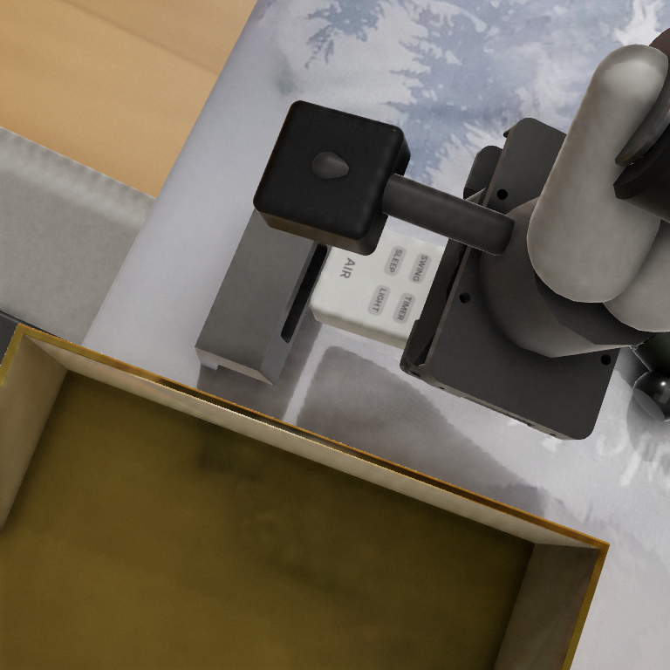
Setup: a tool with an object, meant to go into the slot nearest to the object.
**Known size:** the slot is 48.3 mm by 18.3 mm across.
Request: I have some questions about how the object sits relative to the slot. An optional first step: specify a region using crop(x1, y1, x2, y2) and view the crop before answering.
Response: crop(190, 160, 510, 480)
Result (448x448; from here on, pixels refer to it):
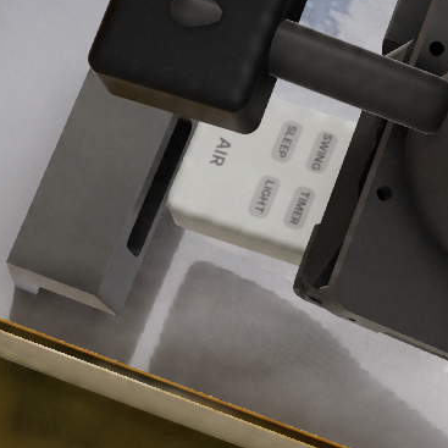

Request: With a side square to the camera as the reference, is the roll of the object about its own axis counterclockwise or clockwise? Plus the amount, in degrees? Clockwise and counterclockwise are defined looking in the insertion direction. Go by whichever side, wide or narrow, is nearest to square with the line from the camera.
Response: Clockwise, 20 deg

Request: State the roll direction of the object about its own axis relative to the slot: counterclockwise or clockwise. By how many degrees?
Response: Clockwise, 7 deg

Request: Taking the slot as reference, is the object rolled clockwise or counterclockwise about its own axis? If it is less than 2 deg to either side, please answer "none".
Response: Clockwise

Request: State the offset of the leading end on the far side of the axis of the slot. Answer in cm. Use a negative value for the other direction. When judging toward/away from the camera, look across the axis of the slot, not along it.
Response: 0.00

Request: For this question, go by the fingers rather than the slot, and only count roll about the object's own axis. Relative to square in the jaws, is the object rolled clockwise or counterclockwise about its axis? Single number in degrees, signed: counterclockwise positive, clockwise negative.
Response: -6

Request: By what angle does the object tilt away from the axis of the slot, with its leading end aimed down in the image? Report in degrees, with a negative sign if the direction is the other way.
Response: 2

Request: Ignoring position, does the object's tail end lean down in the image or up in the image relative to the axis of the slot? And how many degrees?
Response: Up, 2 deg
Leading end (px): [191, 152]
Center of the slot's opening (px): [160, 184]
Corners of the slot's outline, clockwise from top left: [183, 107], [193, 125], [137, 259], [125, 245]
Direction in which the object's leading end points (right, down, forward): [-0.92, -0.30, 0.25]
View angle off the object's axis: 74 deg
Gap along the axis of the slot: 0.64 cm
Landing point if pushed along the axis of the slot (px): [173, 145]
